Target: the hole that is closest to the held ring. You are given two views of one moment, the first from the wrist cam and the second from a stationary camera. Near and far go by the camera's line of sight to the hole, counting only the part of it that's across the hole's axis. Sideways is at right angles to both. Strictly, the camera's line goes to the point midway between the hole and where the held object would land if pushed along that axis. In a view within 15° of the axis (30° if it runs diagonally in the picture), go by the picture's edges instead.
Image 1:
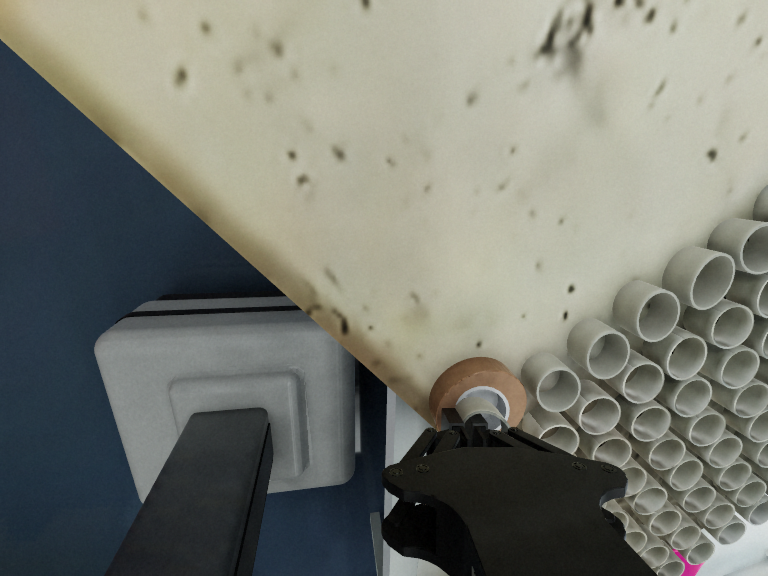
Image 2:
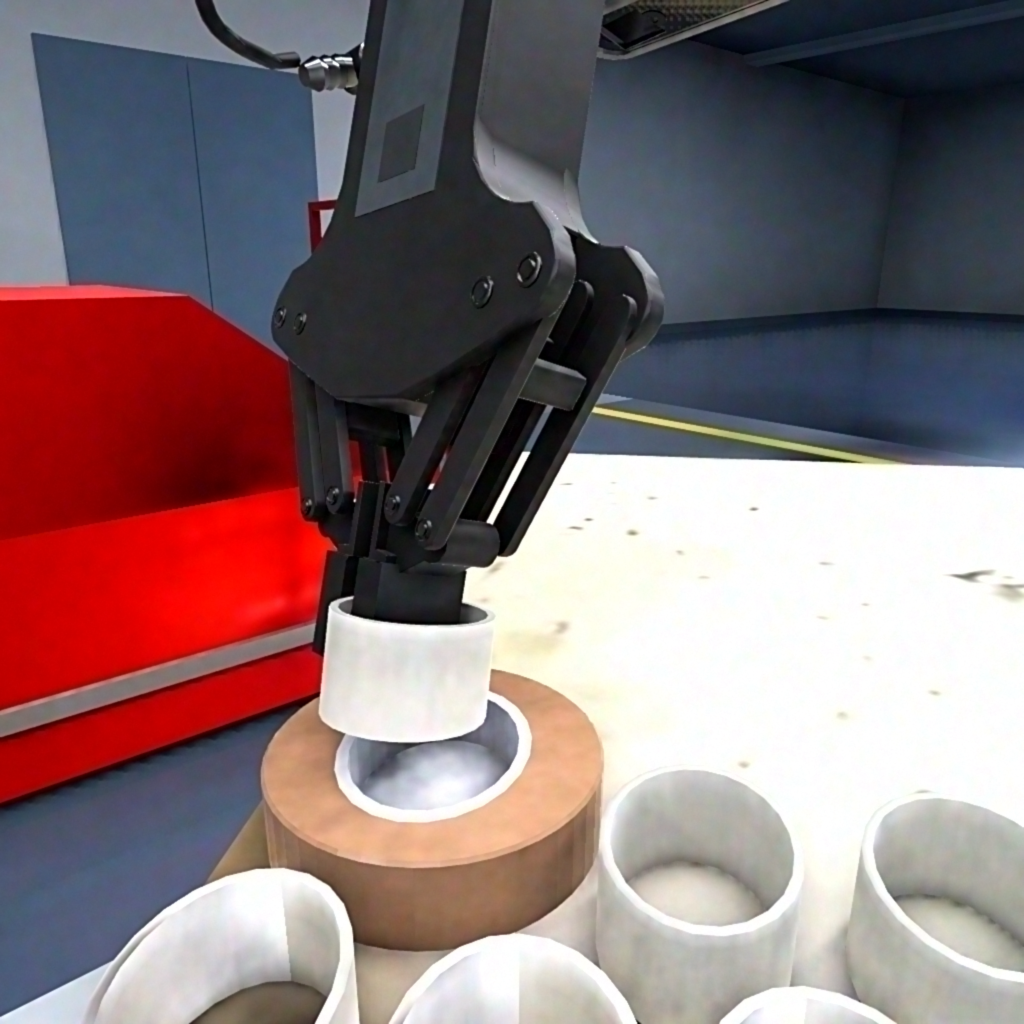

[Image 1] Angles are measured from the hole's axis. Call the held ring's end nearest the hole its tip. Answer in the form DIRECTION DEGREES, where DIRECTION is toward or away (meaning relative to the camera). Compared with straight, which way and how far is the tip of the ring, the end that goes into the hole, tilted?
away 17
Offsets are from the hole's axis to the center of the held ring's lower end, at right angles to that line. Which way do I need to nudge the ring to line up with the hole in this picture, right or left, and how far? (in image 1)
Right, 5.7 mm
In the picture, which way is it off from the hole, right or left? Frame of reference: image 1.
left
